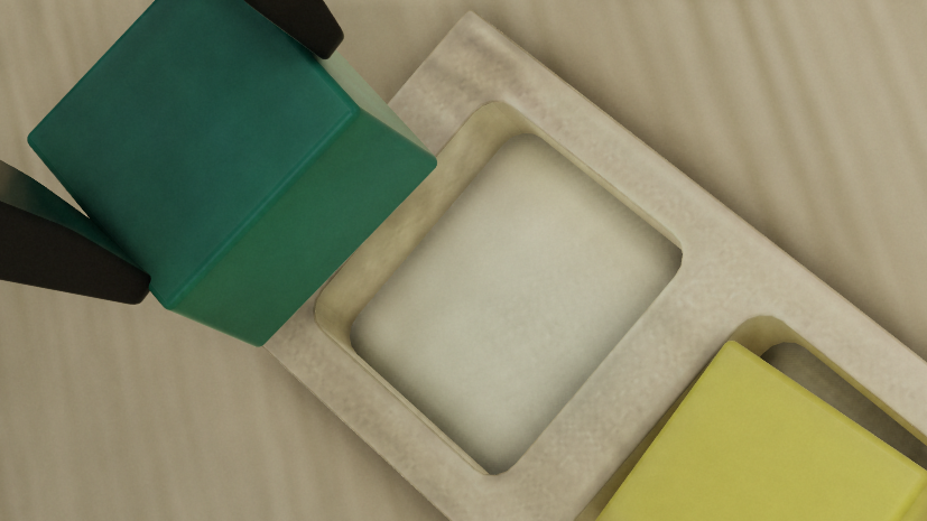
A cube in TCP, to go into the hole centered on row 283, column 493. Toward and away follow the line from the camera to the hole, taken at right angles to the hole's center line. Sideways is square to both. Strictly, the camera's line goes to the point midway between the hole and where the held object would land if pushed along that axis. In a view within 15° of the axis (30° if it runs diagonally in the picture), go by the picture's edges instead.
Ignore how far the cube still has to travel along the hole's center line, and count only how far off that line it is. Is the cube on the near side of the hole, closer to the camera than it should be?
No
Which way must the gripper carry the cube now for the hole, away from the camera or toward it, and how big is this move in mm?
Toward the camera, 22.7 mm.
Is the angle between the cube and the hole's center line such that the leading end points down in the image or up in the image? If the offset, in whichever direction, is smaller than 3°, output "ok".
up
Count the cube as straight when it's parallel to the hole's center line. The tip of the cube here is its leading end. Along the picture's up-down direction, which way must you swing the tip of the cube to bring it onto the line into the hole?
Downward
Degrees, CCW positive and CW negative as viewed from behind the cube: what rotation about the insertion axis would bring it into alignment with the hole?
7°
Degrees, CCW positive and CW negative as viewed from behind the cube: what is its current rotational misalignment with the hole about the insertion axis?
-7°
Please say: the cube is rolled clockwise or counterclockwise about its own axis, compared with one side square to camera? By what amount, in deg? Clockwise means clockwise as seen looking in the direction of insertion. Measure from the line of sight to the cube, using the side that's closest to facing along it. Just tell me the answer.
clockwise, 17°
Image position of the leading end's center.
[279, 176]
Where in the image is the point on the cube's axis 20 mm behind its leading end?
[204, 134]
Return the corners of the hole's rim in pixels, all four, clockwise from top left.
[492, 89], [696, 251], [494, 487], [301, 312]
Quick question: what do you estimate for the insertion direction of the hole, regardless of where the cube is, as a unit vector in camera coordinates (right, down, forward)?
[0.34, 0.30, 0.89]
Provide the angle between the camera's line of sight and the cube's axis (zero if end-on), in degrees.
31°
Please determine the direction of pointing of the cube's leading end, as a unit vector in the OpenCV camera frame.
[0.36, 0.20, 0.91]
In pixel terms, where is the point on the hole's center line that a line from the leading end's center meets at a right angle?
[431, 229]
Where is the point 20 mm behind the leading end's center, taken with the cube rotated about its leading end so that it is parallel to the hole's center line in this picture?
[207, 118]
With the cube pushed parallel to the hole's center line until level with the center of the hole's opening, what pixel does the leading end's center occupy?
[346, 231]
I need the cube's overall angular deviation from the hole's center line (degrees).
6°
